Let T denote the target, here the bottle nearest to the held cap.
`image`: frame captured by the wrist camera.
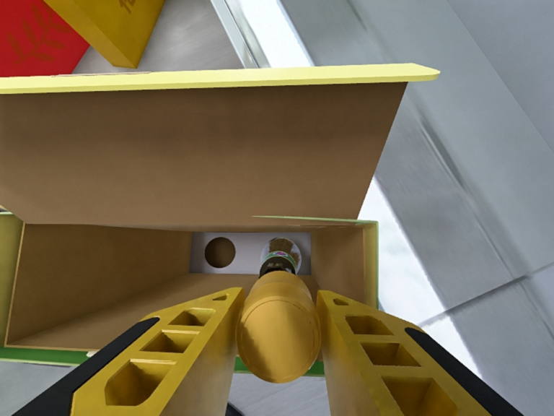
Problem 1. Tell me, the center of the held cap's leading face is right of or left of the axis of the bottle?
right
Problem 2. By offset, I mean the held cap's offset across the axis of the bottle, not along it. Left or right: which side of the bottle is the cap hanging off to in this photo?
right
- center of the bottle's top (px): [275, 283]
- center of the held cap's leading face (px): [279, 302]
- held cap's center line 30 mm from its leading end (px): [277, 332]
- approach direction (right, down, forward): [0.05, 0.13, 0.99]
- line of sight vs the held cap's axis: 20°
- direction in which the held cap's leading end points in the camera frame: [0.04, 0.11, 0.99]
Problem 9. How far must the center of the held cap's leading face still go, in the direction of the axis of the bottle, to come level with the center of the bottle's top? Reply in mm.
Unclear when looking along the axis: about 34 to 51 mm. A side view would settle it.
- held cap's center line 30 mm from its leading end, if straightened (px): [277, 331]
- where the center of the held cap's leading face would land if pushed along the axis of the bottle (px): [282, 280]
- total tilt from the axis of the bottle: 1°
